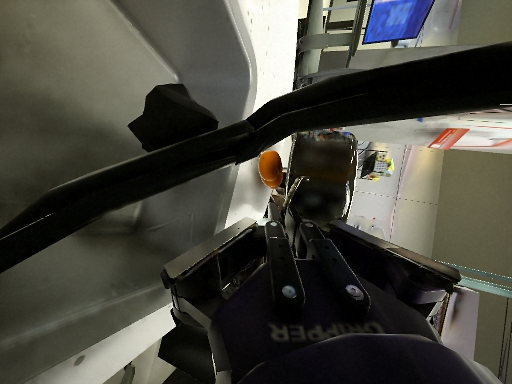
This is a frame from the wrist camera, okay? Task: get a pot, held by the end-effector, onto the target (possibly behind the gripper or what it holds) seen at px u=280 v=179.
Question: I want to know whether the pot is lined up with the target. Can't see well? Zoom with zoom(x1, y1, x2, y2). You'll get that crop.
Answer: zoom(210, 90, 390, 270)
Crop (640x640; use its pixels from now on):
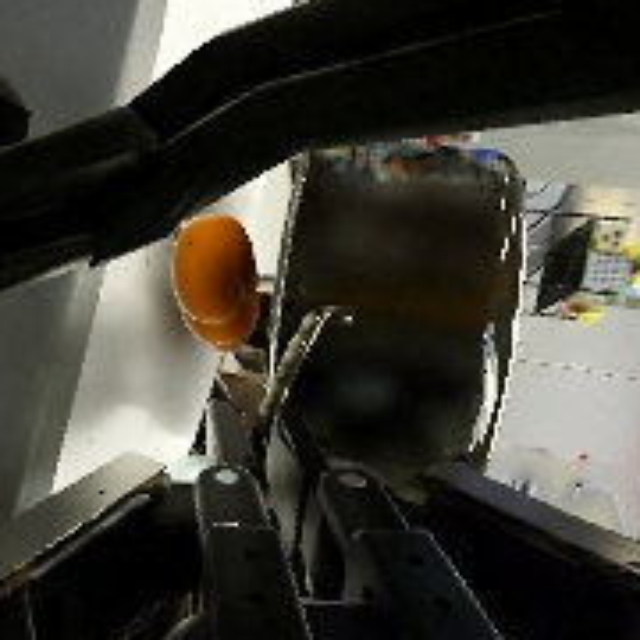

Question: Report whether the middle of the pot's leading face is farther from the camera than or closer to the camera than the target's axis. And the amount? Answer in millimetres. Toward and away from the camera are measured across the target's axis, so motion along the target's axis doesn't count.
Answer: Can't tell exactly from this view: probably between 13.0 mm closer and 14.0 mm farther. A closer look or another angle would help.

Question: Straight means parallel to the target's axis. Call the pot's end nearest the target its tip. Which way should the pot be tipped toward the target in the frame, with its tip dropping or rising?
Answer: rising

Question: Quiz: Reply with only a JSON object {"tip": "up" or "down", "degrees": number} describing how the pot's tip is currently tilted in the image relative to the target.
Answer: {"tip": "down", "degrees": 3}

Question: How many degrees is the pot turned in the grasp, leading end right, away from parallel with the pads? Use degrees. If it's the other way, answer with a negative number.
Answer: -68

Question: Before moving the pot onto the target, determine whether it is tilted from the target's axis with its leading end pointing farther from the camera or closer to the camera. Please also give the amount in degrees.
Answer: 1° farther

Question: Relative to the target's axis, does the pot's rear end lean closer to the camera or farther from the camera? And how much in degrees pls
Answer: 1° closer
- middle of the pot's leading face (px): (301, 320)
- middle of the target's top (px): (251, 318)
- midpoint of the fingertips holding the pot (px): (250, 430)
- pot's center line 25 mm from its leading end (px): (374, 327)
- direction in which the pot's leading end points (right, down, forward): [-0.94, -0.13, 0.32]
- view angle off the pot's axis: 83°
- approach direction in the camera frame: [-0.94, -0.18, 0.31]
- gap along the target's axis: 17.4 mm
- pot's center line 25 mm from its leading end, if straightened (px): (373, 331)
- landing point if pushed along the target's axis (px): (253, 312)
